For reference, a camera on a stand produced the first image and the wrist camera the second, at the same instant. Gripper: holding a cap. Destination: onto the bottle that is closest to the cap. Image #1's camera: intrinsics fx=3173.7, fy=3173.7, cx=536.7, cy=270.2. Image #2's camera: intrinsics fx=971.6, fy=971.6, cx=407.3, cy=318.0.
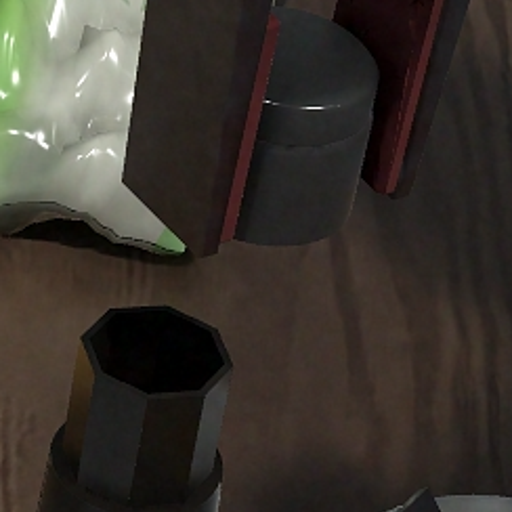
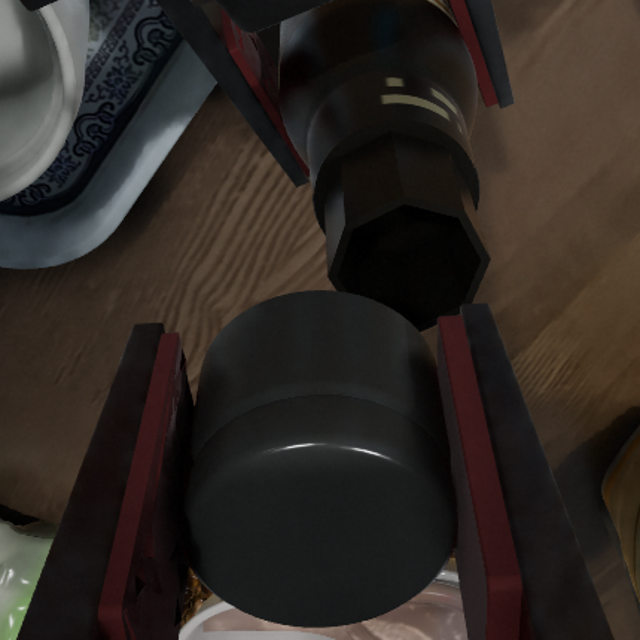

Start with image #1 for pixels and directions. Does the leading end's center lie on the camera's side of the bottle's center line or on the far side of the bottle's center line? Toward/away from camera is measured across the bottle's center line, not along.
Far side
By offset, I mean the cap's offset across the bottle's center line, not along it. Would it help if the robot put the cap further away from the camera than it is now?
No
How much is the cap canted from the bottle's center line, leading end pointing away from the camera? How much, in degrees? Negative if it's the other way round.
-0.4
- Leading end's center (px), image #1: (259, 188)
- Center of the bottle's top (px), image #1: (156, 351)
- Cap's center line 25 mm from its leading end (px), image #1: (285, 63)
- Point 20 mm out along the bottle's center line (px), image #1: (174, 256)
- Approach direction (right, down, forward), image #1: [-0.21, 0.79, 0.58]
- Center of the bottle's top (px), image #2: (409, 268)
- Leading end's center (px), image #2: (320, 390)
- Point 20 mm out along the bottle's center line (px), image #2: (422, 343)
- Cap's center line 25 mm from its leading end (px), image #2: (321, 533)
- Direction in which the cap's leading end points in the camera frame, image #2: [-0.08, -0.57, 0.82]
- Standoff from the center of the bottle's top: 30.2 mm
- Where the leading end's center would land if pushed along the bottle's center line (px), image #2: (316, 268)
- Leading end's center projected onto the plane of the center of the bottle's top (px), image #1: (230, 331)
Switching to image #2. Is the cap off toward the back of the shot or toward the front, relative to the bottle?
Toward the front
